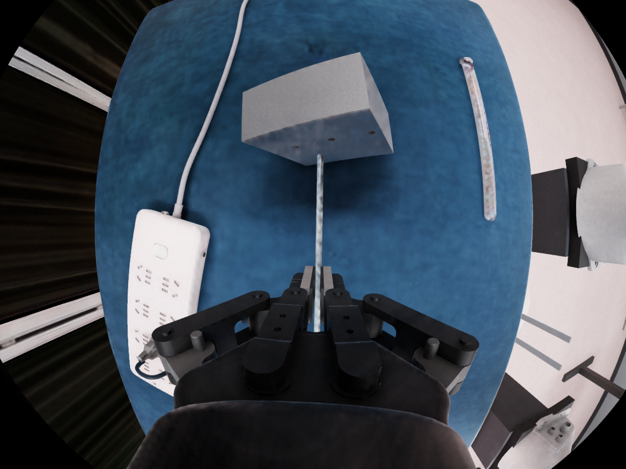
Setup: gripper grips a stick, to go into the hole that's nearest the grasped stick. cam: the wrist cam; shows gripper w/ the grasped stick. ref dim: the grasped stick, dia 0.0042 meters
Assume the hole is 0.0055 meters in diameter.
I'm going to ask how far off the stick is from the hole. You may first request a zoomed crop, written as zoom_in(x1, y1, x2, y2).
zoom_in(270, 110, 370, 210)
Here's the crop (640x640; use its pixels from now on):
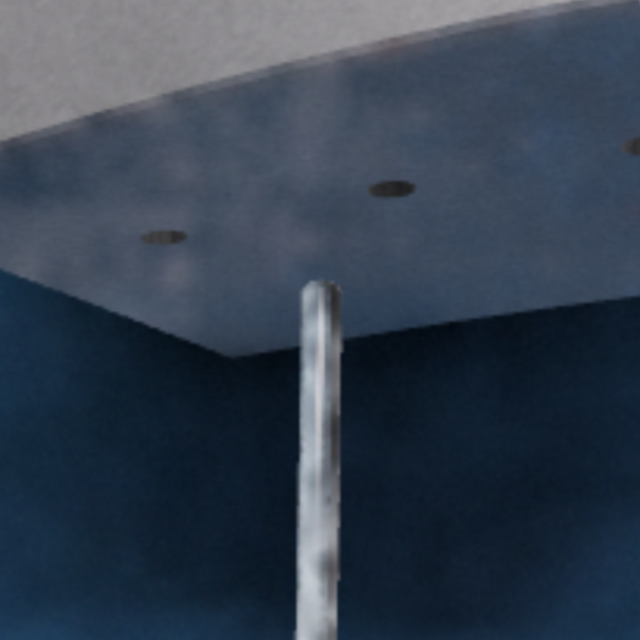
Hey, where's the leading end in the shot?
[321, 283]
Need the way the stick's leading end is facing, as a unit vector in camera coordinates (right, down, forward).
[0.02, -1.00, 0.01]
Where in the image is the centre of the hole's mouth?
[391, 189]
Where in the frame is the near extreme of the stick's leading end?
[321, 277]
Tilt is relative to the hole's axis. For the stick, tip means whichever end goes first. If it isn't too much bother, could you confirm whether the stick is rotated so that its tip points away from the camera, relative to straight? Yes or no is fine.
Yes
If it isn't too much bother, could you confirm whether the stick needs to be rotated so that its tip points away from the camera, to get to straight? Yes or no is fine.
No
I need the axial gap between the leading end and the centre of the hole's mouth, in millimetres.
10.0 mm
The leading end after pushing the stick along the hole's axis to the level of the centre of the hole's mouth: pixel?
[316, 198]
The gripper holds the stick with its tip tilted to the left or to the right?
The tip is tilted to the right.
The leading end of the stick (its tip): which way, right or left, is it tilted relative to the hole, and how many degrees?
Right, 4°
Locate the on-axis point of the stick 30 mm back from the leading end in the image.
[317, 552]
